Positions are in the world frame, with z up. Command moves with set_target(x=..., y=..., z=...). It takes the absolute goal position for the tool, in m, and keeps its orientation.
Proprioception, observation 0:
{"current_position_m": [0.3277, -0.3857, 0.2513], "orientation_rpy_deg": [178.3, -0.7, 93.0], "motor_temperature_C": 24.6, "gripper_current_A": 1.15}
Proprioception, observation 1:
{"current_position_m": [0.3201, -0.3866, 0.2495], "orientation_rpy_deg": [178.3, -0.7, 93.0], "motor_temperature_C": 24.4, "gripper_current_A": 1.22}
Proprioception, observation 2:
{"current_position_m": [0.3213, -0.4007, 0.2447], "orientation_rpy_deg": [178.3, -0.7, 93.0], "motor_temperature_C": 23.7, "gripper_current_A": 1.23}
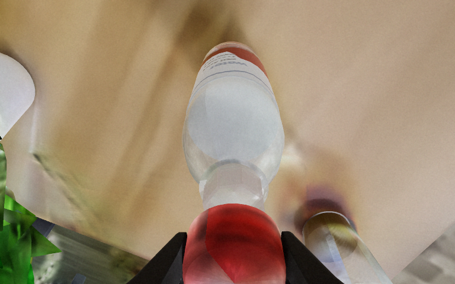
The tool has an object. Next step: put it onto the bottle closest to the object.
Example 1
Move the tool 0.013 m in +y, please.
set_target(x=0.3213, y=-0.3877, z=0.2447)

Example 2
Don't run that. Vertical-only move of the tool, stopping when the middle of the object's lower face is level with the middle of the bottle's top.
set_target(x=0.3213, y=-0.4007, z=0.2187)

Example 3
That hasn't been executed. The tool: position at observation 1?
[0.3201, -0.3866, 0.2495]
